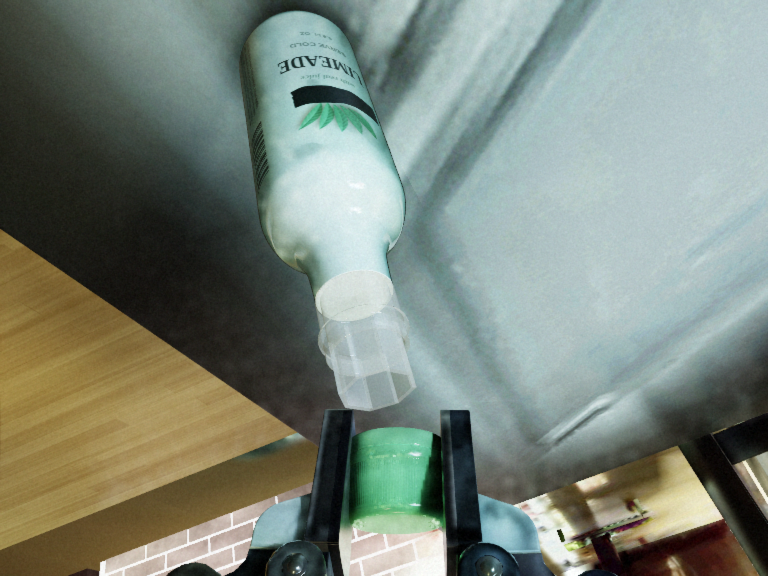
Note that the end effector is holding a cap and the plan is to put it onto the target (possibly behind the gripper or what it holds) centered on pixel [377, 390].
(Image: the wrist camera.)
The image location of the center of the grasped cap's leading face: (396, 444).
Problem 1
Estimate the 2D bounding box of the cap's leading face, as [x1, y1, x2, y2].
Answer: [347, 426, 444, 459]
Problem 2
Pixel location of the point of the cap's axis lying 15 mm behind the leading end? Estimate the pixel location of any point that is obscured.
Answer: (396, 504)
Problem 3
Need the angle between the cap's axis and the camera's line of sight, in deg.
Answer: 71°
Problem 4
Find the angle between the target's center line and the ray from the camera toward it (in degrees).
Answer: 61°
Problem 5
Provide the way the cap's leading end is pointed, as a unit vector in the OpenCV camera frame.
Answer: [0.00, -0.83, 0.55]
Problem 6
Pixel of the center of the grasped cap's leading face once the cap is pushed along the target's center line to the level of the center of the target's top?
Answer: (386, 405)
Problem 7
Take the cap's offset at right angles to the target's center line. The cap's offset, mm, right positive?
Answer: 1.2 mm
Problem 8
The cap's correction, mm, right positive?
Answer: -1.2 mm
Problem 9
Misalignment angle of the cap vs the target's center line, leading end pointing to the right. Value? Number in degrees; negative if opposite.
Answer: 13
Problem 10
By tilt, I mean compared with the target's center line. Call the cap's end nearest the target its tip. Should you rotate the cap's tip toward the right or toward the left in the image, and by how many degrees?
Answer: Toward the left, 13°
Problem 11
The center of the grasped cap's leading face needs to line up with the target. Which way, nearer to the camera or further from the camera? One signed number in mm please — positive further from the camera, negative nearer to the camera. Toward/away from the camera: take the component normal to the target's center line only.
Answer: -9.2
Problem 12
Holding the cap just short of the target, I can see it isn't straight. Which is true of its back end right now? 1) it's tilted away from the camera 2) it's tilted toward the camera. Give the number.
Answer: 1
